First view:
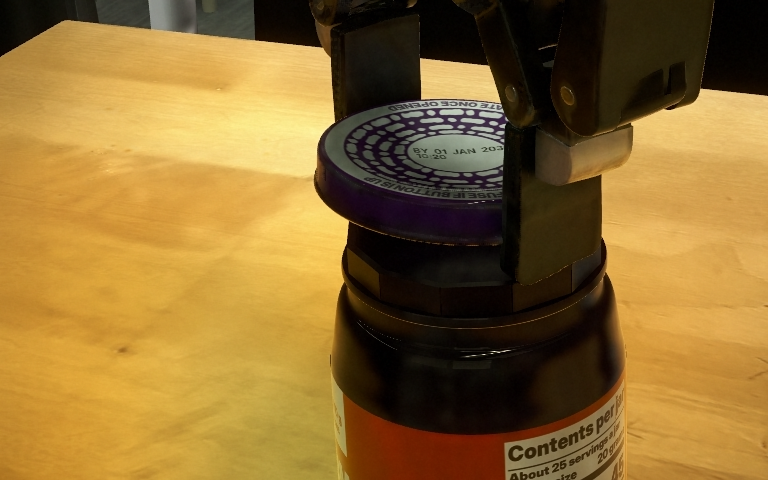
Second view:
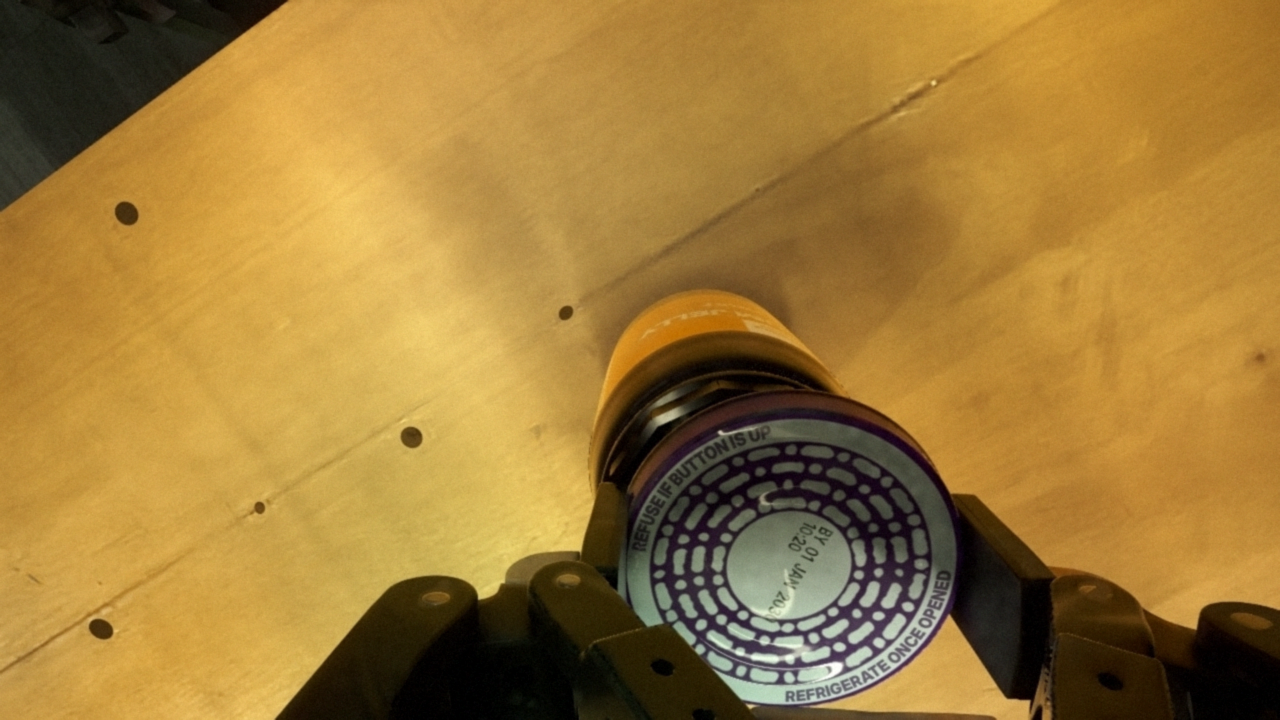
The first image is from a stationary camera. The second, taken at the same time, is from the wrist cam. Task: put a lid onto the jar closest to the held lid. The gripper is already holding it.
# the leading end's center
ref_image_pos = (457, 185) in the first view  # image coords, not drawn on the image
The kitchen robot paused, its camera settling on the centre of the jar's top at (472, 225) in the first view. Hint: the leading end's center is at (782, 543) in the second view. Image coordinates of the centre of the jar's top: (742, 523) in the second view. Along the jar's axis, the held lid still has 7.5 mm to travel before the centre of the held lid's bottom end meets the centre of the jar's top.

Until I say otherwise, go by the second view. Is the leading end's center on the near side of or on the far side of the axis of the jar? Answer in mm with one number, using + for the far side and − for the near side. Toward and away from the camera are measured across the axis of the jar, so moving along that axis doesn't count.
3.3
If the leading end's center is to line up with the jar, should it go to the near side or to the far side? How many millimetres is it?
3.3 mm to the near side
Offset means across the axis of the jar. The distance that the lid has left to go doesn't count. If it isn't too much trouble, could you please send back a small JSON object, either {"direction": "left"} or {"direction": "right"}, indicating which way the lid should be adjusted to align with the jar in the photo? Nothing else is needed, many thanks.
{"direction": "left"}
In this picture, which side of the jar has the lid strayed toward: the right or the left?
It has strayed toward the right.
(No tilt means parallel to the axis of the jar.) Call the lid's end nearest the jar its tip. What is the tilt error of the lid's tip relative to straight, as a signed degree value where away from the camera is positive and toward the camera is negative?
-4.8°
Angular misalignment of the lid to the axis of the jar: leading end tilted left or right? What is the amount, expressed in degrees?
2.8° right
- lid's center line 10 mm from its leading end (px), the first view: (459, 145)
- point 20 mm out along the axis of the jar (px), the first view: (469, 146)
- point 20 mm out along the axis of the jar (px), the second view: (756, 568)
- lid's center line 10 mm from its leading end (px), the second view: (790, 571)
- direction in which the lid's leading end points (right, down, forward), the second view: [0.03, -0.30, 0.95]
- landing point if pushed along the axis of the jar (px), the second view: (776, 527)
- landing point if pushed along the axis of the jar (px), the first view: (458, 213)
